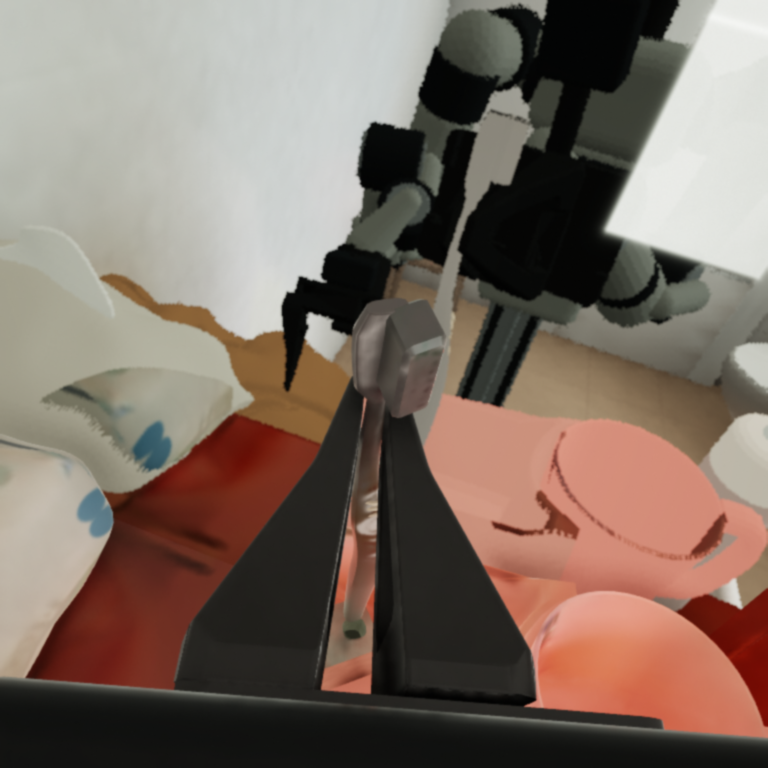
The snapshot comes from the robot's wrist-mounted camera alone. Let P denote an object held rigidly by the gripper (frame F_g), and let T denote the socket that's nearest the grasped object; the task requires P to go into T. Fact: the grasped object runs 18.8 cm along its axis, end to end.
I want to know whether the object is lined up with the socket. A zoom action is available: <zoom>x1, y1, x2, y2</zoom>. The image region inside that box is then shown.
<zoom>310, 560, 420, 670</zoom>
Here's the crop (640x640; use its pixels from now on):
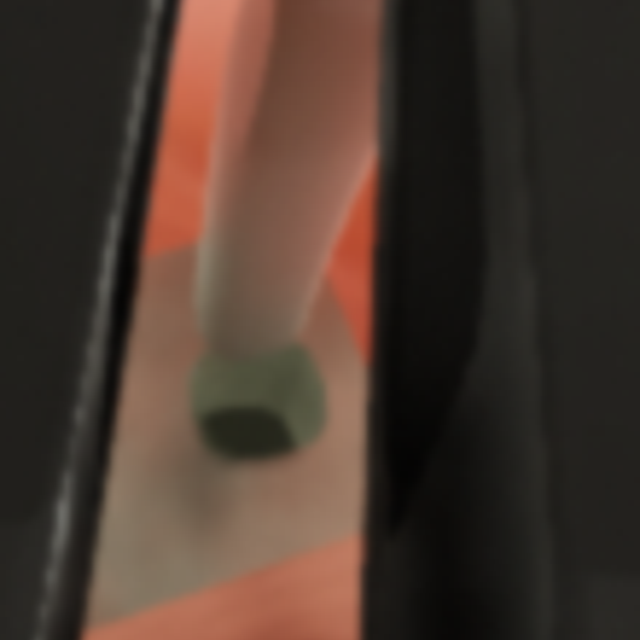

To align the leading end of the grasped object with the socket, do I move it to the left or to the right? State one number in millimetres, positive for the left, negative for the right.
-2.8

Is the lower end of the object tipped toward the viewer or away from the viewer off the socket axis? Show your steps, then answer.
If it were straight, the object would be seen about 28° from end-on
It's seen about 16° from end-on
Its upper end leans 28 - 16 = 12° toward the viewer, so its lower end points away from the viewer
Answer: away

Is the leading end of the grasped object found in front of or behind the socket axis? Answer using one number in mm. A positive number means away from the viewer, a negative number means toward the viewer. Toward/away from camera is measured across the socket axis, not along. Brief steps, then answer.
Lower end at (248,310), socket at (258,398)
Gap along the axis ≈ 6.9 mm
Pushed straight in, it lands at (234,354)
Its miss has a component of 32.9 px away from the viewer
Scale that way ≈ 12.58 px/mm
Offset = 32.9 / 12.58 = 2.6 mm
Answer: 2.6

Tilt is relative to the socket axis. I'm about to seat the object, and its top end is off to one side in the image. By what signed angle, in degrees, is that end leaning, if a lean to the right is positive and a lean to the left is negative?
-2°
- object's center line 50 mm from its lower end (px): (290,79)
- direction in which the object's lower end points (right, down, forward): [-0.09, 0.60, 0.79]
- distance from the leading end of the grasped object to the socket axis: 3.8 mm
